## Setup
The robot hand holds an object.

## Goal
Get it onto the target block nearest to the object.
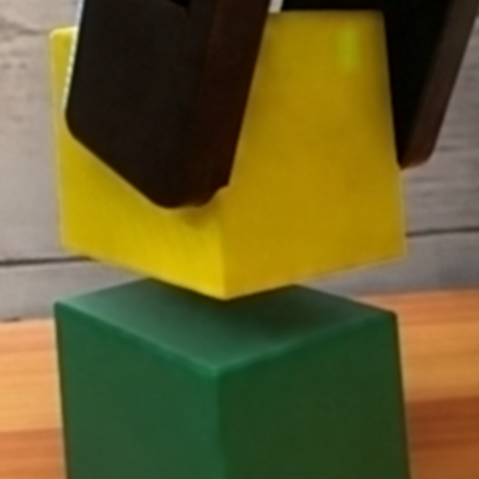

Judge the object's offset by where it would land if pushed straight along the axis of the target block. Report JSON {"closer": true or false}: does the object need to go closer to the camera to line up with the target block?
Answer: {"closer": true}
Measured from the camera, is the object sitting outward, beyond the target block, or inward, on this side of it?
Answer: Outward
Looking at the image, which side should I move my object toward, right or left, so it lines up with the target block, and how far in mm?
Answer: Left, 2 mm
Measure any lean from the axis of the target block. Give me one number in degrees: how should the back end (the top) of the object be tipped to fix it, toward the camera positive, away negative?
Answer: +2°
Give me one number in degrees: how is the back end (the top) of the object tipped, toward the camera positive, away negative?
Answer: -2°
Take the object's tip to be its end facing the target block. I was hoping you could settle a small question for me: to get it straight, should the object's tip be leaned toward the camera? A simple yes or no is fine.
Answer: No
